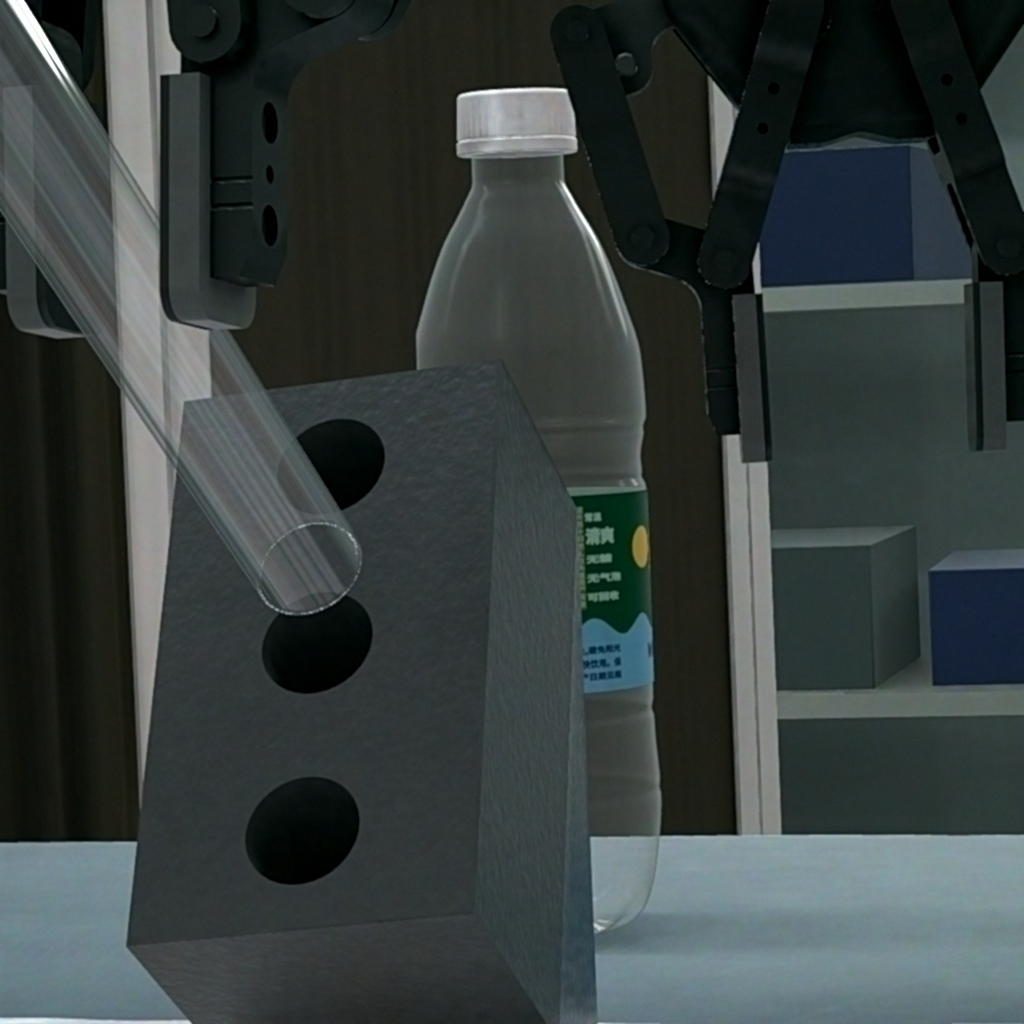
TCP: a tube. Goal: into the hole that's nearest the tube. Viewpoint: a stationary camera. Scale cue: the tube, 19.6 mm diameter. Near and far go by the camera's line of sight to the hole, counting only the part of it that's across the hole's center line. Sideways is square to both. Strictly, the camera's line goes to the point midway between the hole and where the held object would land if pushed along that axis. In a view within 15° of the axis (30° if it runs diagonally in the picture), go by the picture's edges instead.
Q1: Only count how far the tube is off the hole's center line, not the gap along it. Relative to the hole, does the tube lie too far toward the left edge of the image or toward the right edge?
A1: It lies too far toward the right edge.
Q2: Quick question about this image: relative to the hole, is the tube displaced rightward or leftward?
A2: It's displaced rightward.
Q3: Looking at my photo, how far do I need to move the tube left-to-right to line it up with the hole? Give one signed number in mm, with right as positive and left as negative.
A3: -5.9 mm
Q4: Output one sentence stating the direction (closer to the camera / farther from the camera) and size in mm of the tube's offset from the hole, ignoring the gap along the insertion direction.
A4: The tube is 4.8 mm farther from the camera.
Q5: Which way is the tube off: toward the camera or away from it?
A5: Away from the camera, 4.8 mm.
